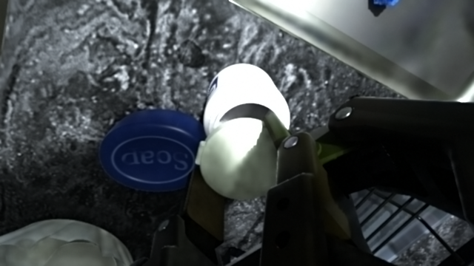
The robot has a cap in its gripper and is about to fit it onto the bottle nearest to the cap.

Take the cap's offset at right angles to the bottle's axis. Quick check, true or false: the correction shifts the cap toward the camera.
True
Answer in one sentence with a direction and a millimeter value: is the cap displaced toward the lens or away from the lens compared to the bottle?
It is displaced 10.1 mm away from the lens.
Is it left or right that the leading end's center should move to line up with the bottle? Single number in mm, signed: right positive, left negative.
4.9
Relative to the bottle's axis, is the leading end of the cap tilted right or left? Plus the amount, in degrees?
0°
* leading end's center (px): x=243, y=157
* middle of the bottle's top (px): x=249, y=134
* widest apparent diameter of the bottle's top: 73 px
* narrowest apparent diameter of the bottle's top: 66 px
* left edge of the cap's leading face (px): x=202, y=164
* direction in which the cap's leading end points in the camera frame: [-0.05, -0.42, 0.90]
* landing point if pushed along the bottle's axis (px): x=243, y=153
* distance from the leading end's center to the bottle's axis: 11.2 mm
